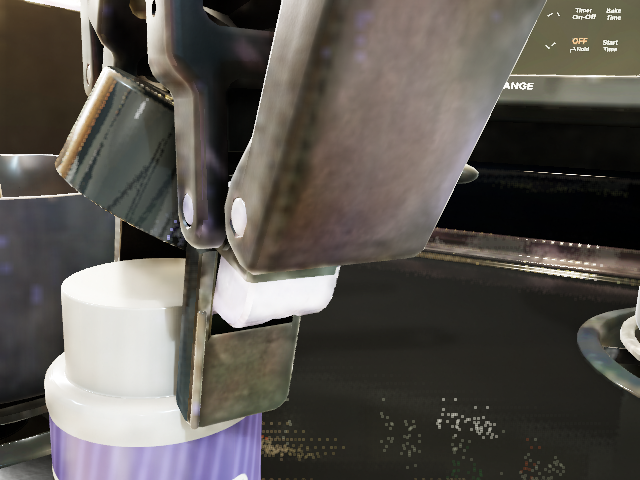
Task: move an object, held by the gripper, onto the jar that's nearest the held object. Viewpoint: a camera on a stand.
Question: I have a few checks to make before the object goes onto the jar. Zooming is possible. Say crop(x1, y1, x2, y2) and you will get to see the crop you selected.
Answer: crop(0, 20, 390, 410)
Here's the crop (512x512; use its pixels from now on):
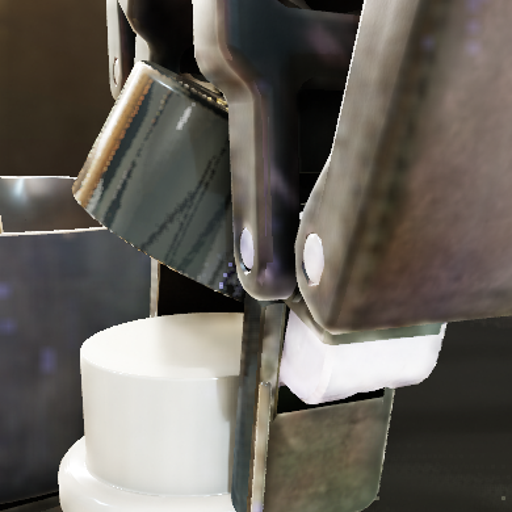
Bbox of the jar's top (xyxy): [80, 311, 323, 378]
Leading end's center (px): (213, 253)
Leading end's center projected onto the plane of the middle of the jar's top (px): (215, 348)
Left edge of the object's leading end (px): (72, 186)
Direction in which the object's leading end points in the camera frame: [-0.49, 0.86, 0.11]
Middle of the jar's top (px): (206, 340)
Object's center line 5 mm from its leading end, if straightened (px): (212, 221)
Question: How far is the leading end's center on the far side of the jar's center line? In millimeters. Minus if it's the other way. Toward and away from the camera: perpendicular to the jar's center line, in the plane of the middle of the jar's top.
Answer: -4.9
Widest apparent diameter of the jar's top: 243 px
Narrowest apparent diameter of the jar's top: 66 px
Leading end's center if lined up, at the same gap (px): (204, 248)
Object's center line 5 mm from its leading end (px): (228, 225)
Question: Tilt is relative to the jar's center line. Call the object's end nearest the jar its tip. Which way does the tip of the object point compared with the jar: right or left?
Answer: Left
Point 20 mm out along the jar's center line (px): (203, 220)
